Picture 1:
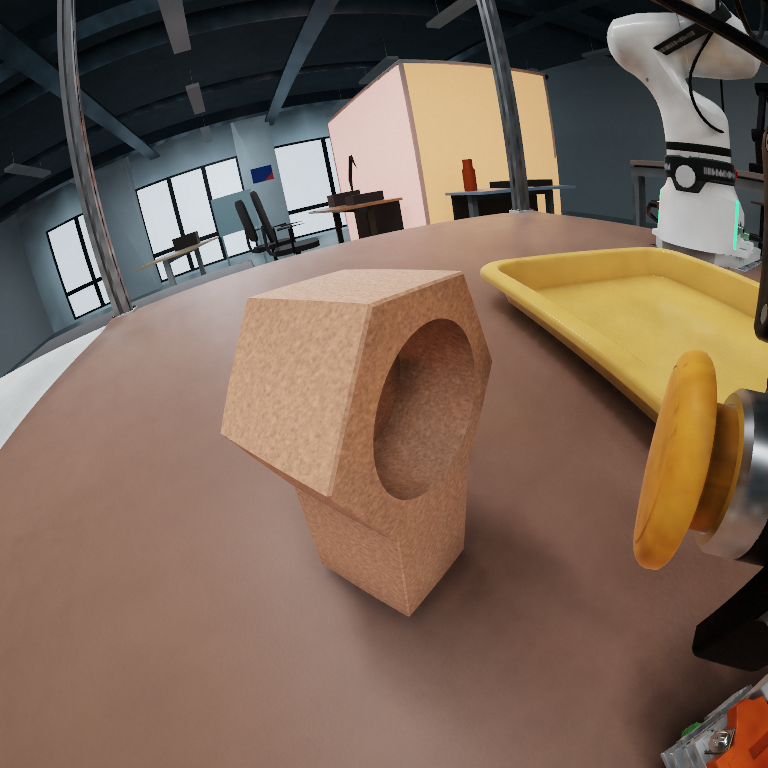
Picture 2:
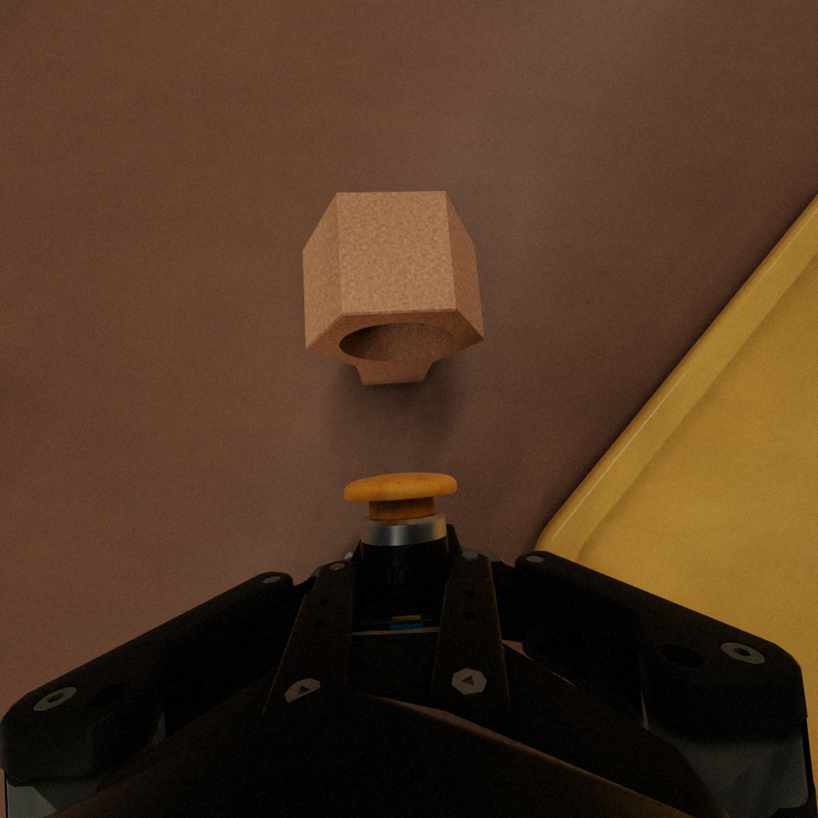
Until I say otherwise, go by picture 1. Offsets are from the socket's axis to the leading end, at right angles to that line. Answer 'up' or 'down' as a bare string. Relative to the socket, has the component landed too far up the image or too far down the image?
up
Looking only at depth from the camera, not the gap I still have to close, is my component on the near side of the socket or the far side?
It's on the near side.
